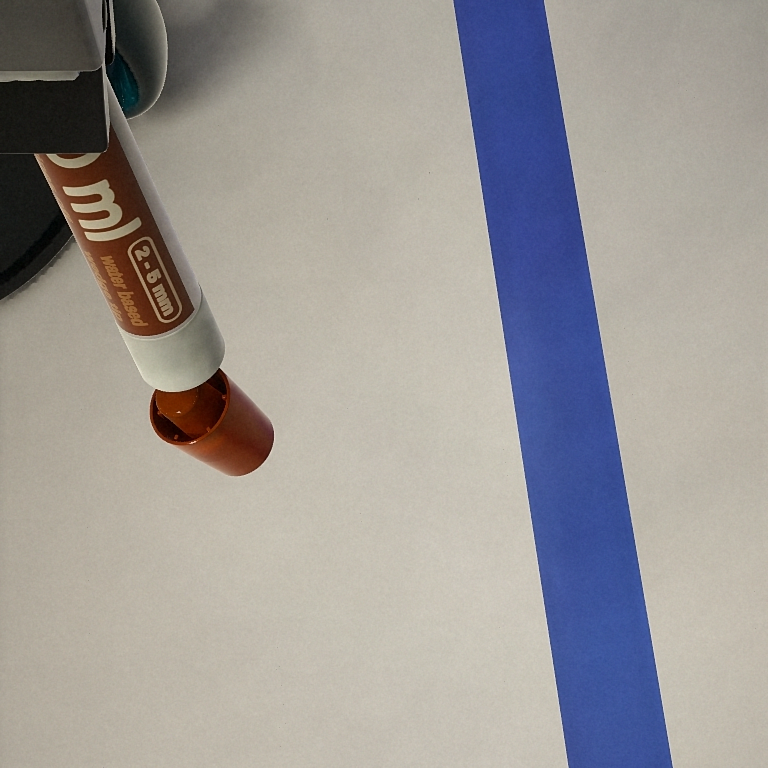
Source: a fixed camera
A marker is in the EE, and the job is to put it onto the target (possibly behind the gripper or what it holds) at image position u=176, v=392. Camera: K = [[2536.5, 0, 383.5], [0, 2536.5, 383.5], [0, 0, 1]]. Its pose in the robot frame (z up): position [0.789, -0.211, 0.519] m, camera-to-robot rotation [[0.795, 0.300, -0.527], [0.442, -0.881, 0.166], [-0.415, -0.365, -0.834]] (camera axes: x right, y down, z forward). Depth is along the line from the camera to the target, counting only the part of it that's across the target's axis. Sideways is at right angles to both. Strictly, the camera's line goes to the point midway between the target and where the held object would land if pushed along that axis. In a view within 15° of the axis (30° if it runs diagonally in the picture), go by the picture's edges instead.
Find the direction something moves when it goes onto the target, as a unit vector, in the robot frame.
[0.00, 0.00, -1.00]
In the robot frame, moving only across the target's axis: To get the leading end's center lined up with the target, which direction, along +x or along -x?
-x
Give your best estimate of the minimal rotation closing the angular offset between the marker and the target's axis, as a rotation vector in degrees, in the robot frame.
[18, -2, 0]
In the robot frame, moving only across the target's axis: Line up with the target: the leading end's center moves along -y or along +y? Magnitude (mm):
6 mm -y
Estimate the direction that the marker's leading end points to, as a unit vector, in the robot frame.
[-0.04, -0.31, -0.95]
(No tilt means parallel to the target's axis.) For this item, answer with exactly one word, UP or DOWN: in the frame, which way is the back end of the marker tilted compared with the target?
UP
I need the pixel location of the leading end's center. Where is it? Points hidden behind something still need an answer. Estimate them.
(182, 357)
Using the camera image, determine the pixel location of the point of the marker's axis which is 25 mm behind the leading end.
(144, 274)
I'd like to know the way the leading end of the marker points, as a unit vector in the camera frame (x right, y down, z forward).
[0.23, 0.61, 0.76]
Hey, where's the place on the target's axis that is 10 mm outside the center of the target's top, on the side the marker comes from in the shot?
(151, 373)
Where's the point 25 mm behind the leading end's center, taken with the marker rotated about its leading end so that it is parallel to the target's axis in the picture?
(118, 307)
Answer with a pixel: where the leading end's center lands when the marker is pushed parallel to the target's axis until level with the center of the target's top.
(193, 365)
